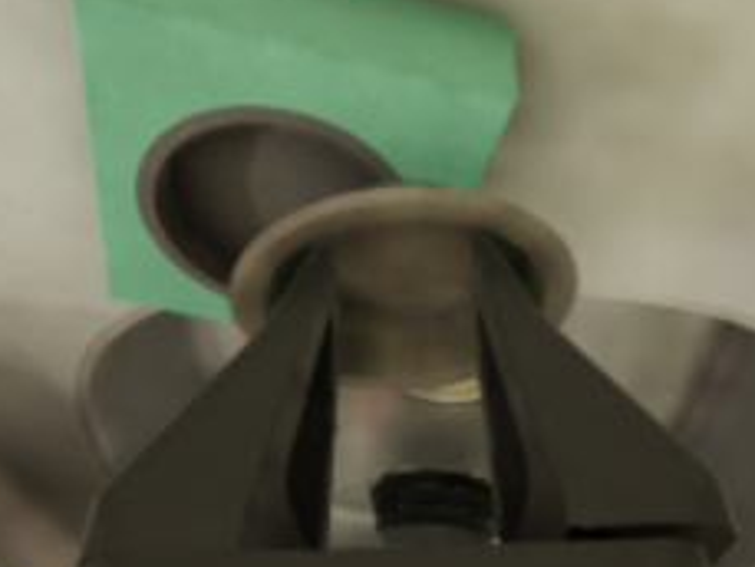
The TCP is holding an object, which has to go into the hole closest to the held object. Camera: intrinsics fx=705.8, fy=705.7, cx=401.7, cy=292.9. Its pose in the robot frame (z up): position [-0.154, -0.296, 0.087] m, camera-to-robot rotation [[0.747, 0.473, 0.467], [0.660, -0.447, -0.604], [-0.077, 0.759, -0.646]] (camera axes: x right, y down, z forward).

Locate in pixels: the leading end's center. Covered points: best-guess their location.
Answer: [401, 244]

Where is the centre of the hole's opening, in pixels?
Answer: [279, 225]

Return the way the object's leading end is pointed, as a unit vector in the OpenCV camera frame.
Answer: [-0.05, -0.81, 0.59]

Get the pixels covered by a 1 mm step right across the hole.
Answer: 4.6

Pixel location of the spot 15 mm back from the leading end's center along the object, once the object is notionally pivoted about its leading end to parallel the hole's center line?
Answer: [395, 297]

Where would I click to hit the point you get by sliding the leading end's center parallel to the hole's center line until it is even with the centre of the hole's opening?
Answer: [402, 232]

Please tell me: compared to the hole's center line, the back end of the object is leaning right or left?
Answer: right

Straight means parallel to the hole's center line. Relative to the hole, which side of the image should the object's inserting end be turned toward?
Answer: Right

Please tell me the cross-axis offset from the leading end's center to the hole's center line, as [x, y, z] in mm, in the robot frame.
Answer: [-20.6, -18.0, 0.0]

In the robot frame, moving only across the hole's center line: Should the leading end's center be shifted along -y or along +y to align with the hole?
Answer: -y

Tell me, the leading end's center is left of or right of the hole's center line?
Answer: right

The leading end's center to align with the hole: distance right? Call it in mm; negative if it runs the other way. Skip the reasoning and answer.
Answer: -26.8
